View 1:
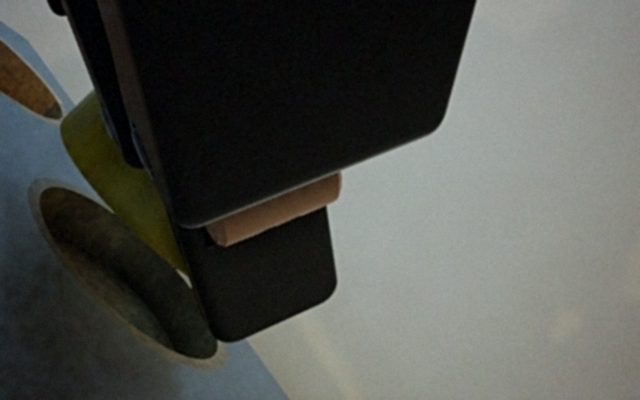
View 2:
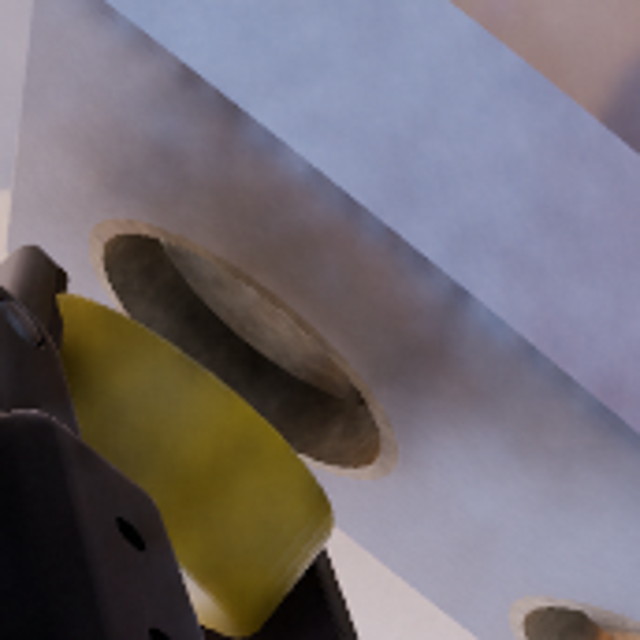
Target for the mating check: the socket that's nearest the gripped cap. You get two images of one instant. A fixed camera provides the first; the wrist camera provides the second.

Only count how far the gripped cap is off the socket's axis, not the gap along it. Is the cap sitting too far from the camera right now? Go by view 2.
No
